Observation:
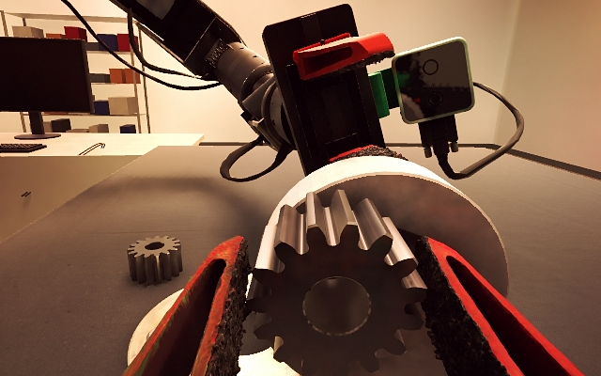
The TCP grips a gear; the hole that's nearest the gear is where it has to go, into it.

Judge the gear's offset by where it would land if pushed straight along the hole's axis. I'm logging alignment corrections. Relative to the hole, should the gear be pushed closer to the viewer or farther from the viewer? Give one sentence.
It should be pushed farther from the viewer.
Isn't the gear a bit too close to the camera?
Yes
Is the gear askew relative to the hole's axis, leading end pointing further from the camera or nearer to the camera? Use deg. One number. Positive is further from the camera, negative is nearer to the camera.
0
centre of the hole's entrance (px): (380, 296)
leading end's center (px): (329, 256)
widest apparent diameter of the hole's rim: 149 px
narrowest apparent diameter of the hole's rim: 129 px
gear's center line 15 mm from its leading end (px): (333, 283)
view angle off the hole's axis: 35°
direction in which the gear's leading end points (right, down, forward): [0.01, -0.28, 0.96]
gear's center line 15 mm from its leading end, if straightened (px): (333, 283)
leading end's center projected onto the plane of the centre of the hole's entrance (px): (328, 251)
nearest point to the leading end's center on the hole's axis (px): (382, 302)
